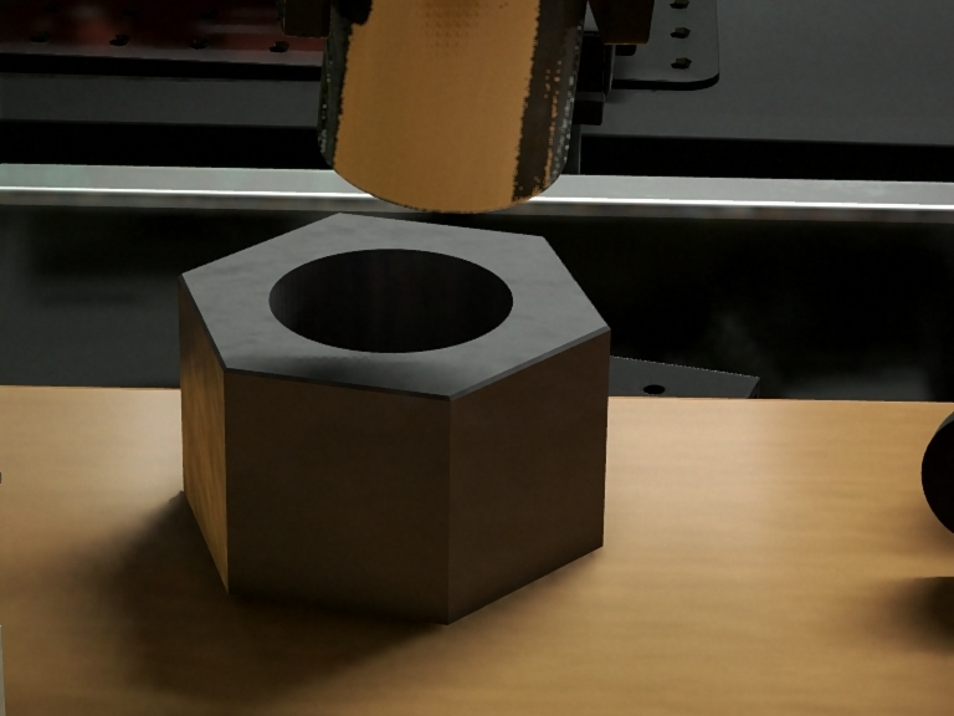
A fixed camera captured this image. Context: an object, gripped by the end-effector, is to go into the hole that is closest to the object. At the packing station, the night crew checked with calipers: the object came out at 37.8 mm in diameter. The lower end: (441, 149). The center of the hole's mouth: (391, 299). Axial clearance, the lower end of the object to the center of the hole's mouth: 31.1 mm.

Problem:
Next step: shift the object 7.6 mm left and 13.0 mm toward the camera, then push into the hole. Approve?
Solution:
No. That move goes the wrong way. Swing the object's upper end 5° left and 9° away from the camera, pivoting on its lower end. Move the object 7.6 mm left and 13.0 mm away from the camera. Then slide it straight in.

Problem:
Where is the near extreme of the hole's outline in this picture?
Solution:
(389, 353)

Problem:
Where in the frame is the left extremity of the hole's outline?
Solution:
(268, 298)

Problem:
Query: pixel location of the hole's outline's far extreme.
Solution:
(392, 248)

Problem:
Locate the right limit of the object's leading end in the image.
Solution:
(566, 158)

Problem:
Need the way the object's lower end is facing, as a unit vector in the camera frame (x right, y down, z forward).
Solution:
[-0.10, 0.82, 0.57]

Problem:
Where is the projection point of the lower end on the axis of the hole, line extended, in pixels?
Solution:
(391, 116)

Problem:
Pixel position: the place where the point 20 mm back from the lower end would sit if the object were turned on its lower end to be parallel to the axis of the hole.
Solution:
(442, 24)

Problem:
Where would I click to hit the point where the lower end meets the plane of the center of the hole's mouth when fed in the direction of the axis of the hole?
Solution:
(439, 335)
